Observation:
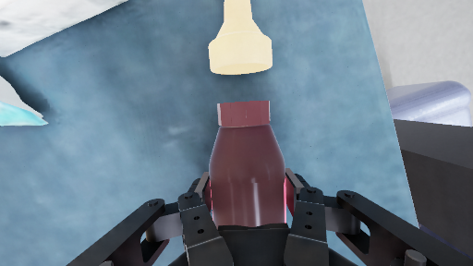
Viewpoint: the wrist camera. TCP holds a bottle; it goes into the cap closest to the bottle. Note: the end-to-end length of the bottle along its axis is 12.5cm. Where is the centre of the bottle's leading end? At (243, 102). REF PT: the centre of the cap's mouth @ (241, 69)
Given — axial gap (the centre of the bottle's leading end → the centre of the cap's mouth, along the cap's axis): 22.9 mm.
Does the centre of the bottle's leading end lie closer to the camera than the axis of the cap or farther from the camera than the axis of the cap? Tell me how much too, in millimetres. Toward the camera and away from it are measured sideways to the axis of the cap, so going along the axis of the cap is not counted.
Unclear from this view: probably between 8.0 mm closer and 8.0 mm farther. A closer look or another angle would help.
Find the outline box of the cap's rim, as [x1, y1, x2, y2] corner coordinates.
[214, 63, 269, 74]
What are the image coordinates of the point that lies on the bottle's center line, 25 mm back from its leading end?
(245, 136)
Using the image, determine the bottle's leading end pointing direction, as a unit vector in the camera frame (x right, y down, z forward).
[-0.06, -0.99, -0.14]
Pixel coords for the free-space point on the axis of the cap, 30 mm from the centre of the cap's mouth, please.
(243, 112)
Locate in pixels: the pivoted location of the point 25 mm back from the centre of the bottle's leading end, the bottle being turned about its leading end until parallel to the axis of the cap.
(245, 136)
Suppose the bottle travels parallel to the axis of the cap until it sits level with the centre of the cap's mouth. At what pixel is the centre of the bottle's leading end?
(241, 68)
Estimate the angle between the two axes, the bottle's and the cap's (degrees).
1.5
